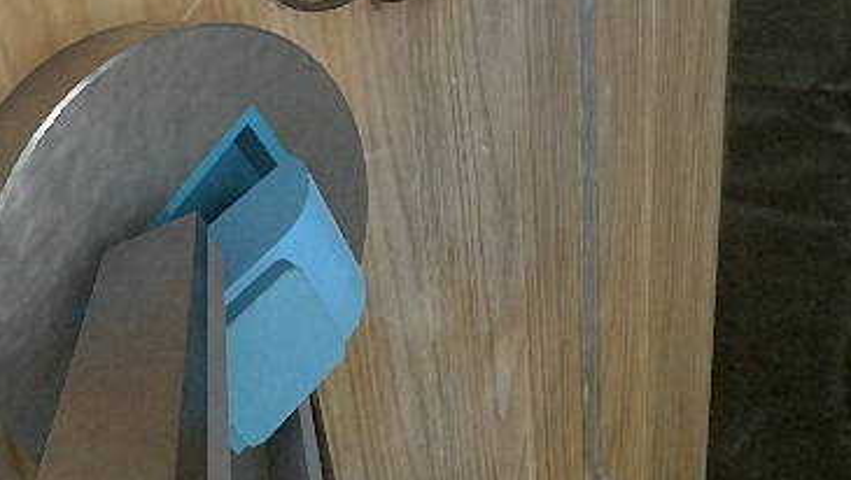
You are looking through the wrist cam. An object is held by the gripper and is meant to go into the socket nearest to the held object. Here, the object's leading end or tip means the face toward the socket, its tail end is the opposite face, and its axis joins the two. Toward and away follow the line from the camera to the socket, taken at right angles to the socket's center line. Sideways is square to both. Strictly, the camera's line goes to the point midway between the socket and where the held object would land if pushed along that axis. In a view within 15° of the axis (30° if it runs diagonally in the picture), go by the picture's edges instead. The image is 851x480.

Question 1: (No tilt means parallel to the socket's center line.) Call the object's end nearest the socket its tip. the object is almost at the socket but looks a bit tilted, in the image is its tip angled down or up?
its tip is angled up.

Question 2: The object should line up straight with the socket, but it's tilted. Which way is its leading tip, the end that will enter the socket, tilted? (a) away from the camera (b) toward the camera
a

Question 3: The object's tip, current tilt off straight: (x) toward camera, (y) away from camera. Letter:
y

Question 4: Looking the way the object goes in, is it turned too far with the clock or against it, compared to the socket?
With it
